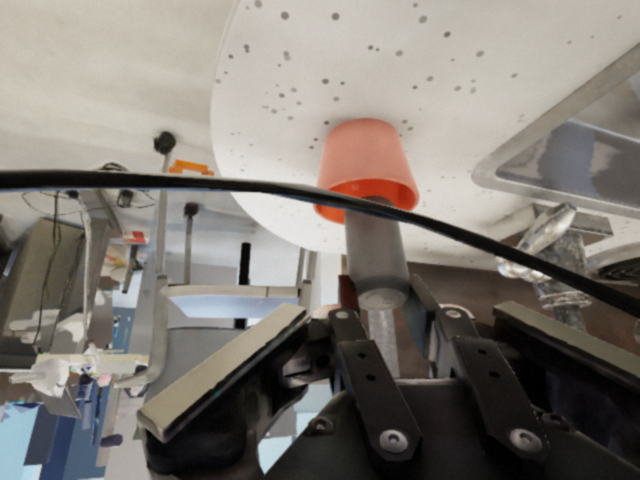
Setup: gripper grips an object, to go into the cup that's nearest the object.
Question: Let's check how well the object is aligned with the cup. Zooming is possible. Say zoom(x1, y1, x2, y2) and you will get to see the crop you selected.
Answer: zoom(250, 170, 440, 360)
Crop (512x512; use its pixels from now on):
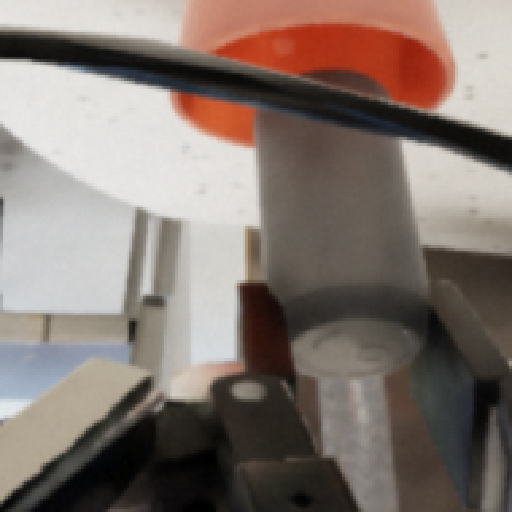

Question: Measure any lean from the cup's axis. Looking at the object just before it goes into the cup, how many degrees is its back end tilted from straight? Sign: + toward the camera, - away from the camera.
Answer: +15°

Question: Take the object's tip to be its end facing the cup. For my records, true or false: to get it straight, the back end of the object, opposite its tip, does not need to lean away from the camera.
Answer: False

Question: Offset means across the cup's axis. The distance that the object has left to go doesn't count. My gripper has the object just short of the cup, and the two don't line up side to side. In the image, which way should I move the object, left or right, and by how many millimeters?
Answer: Left, 2 mm

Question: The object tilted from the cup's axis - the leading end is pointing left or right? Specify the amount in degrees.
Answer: left, 3°
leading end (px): x=322, y=111
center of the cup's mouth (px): x=310, y=95
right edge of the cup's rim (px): x=446, y=84
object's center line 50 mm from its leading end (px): x=351, y=334
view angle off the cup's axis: 63°
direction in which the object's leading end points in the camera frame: [-0.01, -0.80, 0.60]
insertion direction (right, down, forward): [-0.01, -0.93, 0.37]
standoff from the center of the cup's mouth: 4 mm
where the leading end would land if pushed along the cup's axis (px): x=321, y=92
